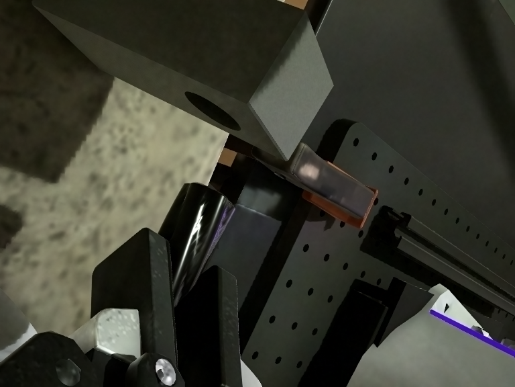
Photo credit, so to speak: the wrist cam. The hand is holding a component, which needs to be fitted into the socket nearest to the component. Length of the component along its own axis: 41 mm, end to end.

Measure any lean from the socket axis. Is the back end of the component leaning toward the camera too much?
Yes
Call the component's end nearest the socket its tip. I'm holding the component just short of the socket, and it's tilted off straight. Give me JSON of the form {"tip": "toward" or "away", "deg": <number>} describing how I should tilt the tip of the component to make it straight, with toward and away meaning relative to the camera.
{"tip": "toward", "deg": 10}
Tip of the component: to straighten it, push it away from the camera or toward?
Toward
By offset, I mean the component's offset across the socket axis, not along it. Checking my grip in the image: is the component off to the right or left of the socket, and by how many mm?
Right, 11.4 mm
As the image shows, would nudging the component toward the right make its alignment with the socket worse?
Yes
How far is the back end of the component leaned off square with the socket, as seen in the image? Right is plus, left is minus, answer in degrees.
3°
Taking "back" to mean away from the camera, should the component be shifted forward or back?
forward
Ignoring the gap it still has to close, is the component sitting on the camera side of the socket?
No
